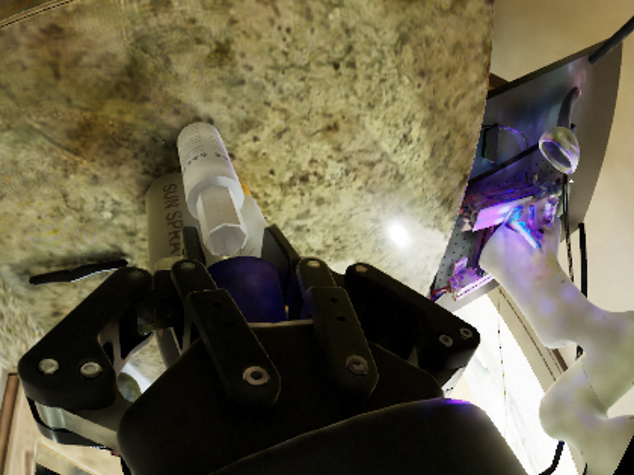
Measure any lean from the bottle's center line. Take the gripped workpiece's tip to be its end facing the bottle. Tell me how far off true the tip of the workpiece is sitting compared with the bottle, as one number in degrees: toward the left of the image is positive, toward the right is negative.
-4.3°

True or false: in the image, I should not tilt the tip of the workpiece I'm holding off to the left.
False

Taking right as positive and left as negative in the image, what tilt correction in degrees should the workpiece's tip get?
-4.3°

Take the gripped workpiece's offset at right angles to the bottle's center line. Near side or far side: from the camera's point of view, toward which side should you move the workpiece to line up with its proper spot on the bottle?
Far side

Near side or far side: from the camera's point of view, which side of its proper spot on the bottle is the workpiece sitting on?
Near side

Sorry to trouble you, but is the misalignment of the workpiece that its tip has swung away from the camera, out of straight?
No

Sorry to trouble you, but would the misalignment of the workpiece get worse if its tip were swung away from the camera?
No

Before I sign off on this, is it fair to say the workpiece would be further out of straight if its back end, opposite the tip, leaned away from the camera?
Yes
